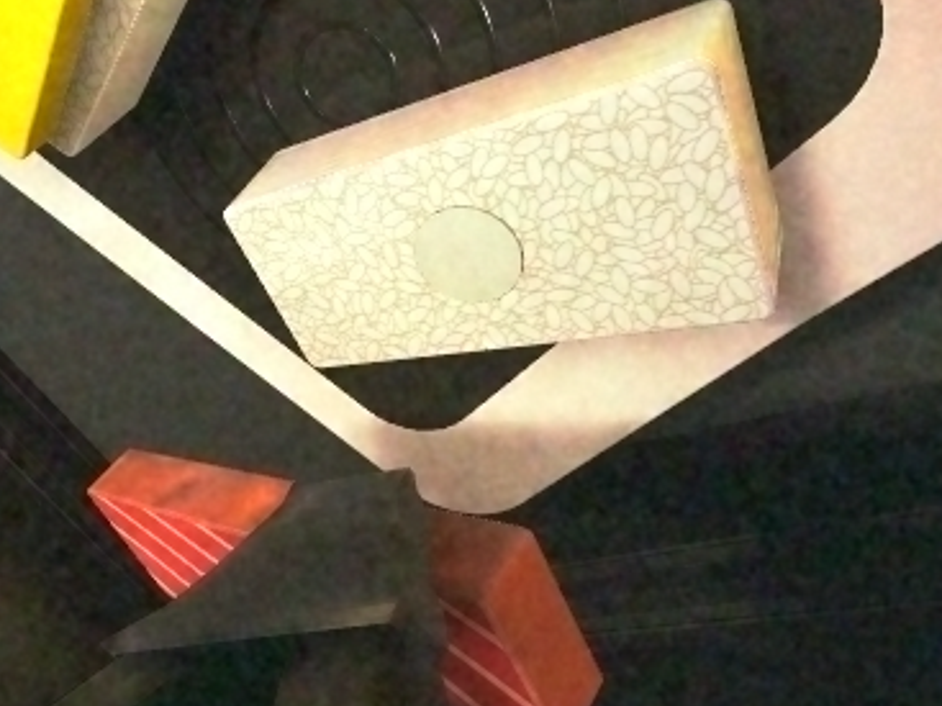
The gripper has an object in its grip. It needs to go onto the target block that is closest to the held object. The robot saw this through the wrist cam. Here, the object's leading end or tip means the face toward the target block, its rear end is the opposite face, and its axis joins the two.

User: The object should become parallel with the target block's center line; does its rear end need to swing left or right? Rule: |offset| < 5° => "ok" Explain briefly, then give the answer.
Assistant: Leading end at [325, 541]
10 mm back along its center line: [281, 596]
If it were straight, that would be at [296, 599]
The difference has a component of 14.4 px left
At about 7.74 px/mm, that's 14.4 / 7.74 = 1.9 mm
Its rear end leans asin(1.9 / 10) = 11° that way, so its leading end points right
=> Right

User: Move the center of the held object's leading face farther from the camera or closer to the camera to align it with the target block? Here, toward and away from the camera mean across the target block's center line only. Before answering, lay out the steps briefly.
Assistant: Leading end at [325, 541], target block at [468, 260]
Gap along the axis ≈ 36.4 mm
Pushed straight on, it lands at [410, 373]
Its miss has a component of 126.4 px farther from the camera
Scale that way ≈ 4.99 px/mm
Offset = 126.4 / 4.99 = 25.3 mm
=> Closer

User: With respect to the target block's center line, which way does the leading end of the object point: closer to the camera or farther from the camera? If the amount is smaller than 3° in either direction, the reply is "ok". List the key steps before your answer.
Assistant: If it were straight, the object would be seen about 56° from end-on
It's seen about 67° from end-on
Its rear end leans 67 - 56 = 11° farther from the camera, so its leading end points closer to the camera
=> Closer

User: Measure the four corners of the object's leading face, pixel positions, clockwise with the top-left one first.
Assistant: [128, 444], [535, 524], [608, 680], [205, 551]

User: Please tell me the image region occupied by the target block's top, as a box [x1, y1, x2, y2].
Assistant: [232, 79, 764, 368]

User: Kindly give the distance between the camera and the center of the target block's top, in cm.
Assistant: 13.4 cm

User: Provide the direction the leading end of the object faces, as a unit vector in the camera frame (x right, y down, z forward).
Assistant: [0.59, -0.63, 0.49]

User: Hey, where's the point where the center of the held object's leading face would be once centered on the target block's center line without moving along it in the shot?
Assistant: [381, 431]
